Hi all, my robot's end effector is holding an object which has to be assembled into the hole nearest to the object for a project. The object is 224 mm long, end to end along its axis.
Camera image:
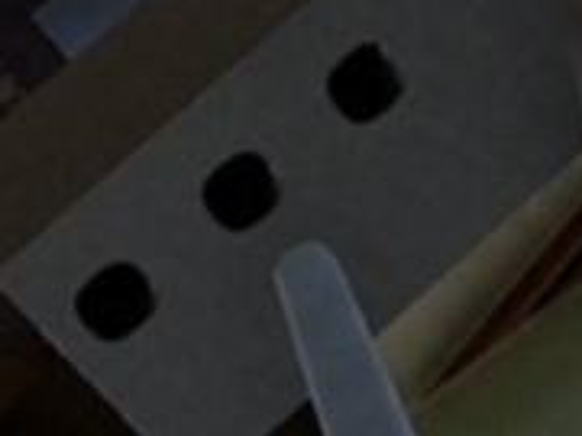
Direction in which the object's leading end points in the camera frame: [-0.14, -0.27, 0.95]

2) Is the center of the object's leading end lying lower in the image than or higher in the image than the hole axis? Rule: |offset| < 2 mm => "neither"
Higher

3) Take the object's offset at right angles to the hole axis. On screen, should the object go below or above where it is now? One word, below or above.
below

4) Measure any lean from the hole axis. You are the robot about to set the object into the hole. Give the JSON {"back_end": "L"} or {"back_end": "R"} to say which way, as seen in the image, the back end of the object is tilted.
{"back_end": "L"}
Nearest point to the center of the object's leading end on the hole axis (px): (337, 299)
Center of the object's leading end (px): (306, 268)
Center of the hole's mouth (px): (242, 191)
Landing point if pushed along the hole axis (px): (213, 163)
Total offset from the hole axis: 4.2 mm
